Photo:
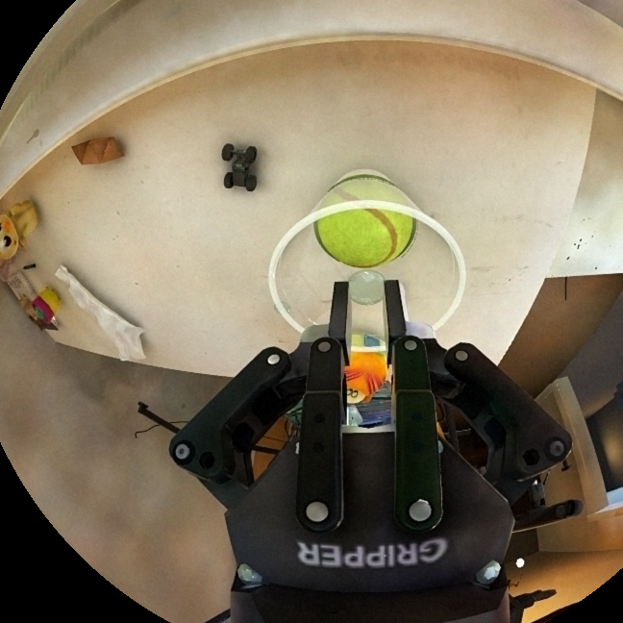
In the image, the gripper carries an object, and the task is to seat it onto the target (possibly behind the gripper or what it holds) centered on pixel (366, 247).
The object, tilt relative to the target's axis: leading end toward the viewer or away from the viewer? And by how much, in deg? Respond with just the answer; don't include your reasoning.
Away, 6 degrees
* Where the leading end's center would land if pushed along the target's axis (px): x=365, y=249
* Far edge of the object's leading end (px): x=367, y=299
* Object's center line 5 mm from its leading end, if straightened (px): x=367, y=291
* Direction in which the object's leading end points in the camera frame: [0.01, -0.56, 0.83]
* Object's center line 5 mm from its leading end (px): x=367, y=290
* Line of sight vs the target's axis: 34 degrees
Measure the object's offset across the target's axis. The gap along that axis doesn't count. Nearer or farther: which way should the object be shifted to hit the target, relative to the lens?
Nearer
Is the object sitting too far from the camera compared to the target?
Yes
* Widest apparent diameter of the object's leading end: 40 px
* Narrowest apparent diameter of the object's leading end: 32 px
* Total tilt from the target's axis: 6 degrees
